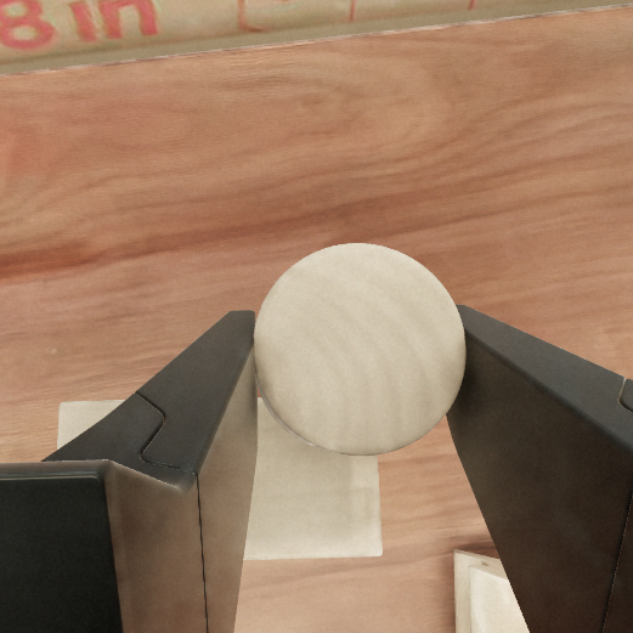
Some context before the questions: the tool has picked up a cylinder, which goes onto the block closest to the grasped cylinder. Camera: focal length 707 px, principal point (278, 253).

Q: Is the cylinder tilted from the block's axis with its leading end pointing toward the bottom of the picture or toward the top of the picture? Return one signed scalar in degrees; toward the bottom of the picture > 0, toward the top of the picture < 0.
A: +0.5
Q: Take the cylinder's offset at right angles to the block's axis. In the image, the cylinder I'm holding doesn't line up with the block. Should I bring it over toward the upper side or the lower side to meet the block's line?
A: lower
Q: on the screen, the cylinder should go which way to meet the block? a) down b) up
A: a
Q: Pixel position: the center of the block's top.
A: (217, 478)
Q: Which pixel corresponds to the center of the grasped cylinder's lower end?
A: (337, 365)
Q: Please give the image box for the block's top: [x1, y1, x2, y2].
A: [50, 393, 384, 567]
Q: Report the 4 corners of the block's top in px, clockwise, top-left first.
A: (57, 401), (375, 393), (384, 558), (50, 567)
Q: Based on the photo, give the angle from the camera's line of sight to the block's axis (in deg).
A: 5.8°
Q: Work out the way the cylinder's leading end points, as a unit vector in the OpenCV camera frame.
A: [-0.02, 0.23, 0.97]
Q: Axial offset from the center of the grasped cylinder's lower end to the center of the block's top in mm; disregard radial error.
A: Can't tell exactly from nearly end-on: roughly 2 to 17 mm. A side view would help.
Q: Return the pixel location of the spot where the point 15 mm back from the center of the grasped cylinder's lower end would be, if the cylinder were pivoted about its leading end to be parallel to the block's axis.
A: (348, 359)
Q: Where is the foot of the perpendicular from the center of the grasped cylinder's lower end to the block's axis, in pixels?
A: (212, 485)
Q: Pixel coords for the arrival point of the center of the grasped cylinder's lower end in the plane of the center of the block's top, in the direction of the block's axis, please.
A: (329, 370)
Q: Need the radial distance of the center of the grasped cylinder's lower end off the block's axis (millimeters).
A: 29.3 mm
